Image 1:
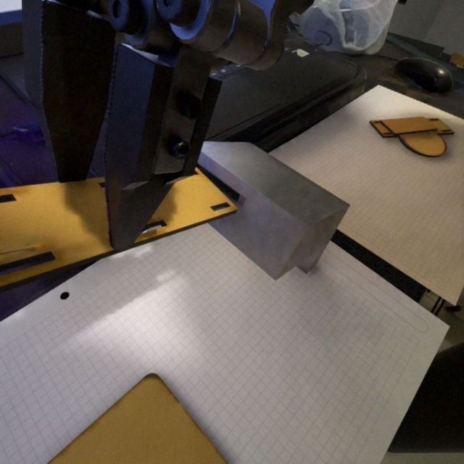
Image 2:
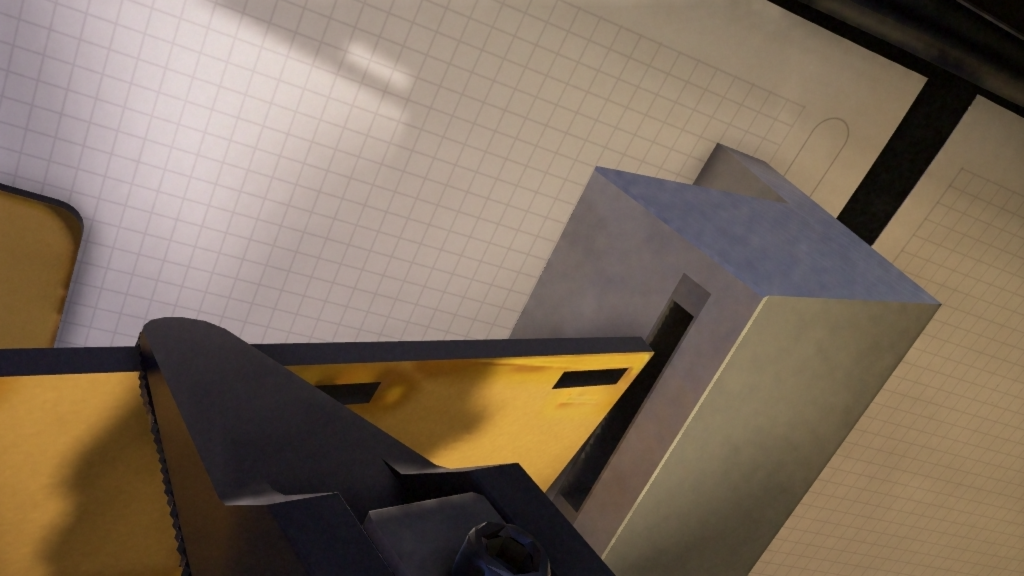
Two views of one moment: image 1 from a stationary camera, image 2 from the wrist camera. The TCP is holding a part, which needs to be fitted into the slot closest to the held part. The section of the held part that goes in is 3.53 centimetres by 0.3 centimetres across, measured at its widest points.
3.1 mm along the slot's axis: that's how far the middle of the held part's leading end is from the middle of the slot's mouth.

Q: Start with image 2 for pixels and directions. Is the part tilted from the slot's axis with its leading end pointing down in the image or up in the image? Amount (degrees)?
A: 0 degrees
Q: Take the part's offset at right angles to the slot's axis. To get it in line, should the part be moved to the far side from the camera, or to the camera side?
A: To the camera side, 5 mm.
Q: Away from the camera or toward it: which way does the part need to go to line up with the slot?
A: toward
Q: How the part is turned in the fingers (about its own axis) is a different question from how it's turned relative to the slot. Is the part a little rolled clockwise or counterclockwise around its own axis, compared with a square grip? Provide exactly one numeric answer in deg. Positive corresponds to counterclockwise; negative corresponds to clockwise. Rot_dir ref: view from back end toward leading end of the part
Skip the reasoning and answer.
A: -9
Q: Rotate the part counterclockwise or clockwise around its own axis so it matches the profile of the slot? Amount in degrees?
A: 9 degrees counterclockwise
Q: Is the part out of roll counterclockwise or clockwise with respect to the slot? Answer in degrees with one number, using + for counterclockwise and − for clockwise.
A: -9
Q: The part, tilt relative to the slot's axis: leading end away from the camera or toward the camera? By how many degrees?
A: 2 degrees toward
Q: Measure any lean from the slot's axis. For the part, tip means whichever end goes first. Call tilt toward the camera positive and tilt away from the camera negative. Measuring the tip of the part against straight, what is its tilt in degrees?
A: +2°
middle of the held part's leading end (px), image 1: (215, 189)
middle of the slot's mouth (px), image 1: (214, 180)
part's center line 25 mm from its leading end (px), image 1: (180, 196)
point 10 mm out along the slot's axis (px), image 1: (201, 182)
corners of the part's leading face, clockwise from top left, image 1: (196, 166), (238, 209), (236, 213), (194, 170)
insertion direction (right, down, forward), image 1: [0.62, -0.23, 0.75]
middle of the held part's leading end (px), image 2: (584, 427)
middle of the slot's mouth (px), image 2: (622, 410)
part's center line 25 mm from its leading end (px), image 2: (455, 443)
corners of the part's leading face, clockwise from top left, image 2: (644, 336), (657, 351), (531, 509), (521, 494)
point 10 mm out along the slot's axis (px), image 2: (578, 415)
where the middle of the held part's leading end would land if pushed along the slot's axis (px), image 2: (598, 426)
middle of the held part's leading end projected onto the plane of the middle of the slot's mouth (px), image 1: (219, 188)
